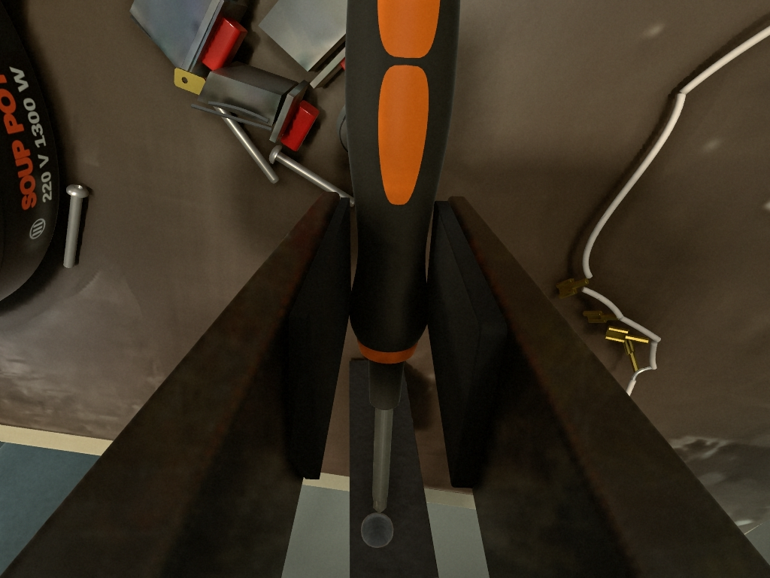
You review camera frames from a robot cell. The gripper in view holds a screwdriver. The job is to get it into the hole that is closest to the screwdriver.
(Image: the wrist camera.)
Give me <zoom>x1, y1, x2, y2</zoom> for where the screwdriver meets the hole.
<zoom>320, 450, 440, 570</zoom>
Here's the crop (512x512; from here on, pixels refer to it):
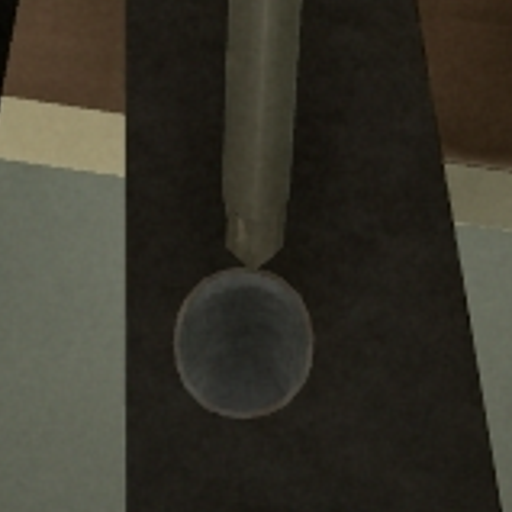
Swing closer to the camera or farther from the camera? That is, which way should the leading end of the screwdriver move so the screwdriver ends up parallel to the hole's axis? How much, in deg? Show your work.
If it were straight, the screwdriver would be seen about 26° from end-on
It's seen about 35° from end-on
Its back end leans 35 - 26 = 9° farther from the camera, so its leading end points closer to the camera
Answer: 9° farther
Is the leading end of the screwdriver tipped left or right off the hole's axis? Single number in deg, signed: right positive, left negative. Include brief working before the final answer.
Leading end at (252, 264)
20 mm back along its center line: (261, 77)
If it were straight, that would be at (259, 116)
The difference has a component of 0.2 px right
At about 14.29 px/mm, that's 0.2 / 14.29 = 0.0 mm
Its back end leans asin(0.0 / 20) = 0° that way
Answer: 0
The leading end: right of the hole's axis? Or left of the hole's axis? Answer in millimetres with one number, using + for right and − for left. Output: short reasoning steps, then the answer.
Leading end at (252, 264), hole at (243, 340)
Gap along the axis ≈ 12.3 mm
Pushed straight in, it lands at (248, 342)
Its miss has a component of 5.1 px right
Scale that way ≈ 12.48 px/mm
Offset = 5.1 / 12.48 = 0.4 mm
Answer: 0.4
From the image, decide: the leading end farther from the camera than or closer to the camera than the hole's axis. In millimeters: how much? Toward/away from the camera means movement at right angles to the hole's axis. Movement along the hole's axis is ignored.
0.1 mm closer
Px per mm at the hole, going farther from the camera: 13.4
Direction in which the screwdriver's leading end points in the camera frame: [-0.04, 0.91, 0.42]
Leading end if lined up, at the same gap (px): (247, 261)
